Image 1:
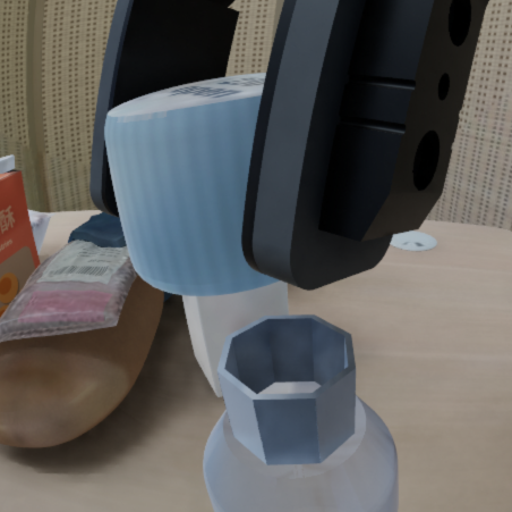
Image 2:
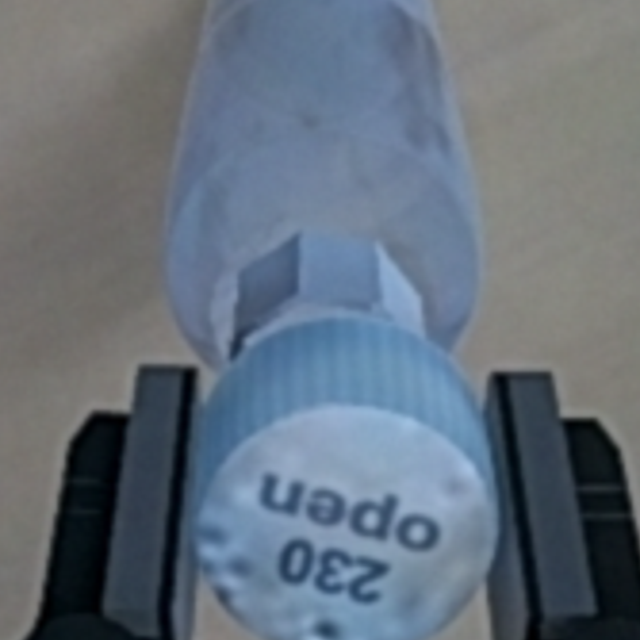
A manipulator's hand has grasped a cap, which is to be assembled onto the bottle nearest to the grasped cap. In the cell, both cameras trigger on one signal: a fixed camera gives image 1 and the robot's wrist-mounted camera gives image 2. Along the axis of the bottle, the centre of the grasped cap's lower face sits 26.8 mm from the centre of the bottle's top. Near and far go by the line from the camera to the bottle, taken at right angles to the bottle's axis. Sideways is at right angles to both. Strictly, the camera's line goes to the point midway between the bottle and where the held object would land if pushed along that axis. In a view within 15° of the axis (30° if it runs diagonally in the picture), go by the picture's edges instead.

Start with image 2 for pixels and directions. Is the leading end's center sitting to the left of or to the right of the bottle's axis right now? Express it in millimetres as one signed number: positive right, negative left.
+2.0
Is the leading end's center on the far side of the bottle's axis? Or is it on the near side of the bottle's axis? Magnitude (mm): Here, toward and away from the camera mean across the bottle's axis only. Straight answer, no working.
Near side, 7.8 mm
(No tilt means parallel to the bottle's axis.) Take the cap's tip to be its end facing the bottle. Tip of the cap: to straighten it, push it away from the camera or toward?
Toward
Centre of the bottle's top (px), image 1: [286, 351]
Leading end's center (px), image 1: [238, 232]
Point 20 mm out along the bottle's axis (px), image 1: [280, 257]
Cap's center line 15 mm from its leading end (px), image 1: [225, 137]
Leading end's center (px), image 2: [341, 444]
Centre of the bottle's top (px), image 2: [324, 383]
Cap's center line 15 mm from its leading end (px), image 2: [344, 506]
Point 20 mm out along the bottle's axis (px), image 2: [325, 467]
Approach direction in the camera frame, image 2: [-0.01, -0.41, 0.91]
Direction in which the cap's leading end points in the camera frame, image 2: [-0.02, -0.30, 0.95]
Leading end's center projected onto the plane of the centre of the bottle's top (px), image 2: [338, 332]
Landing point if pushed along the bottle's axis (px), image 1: [253, 369]
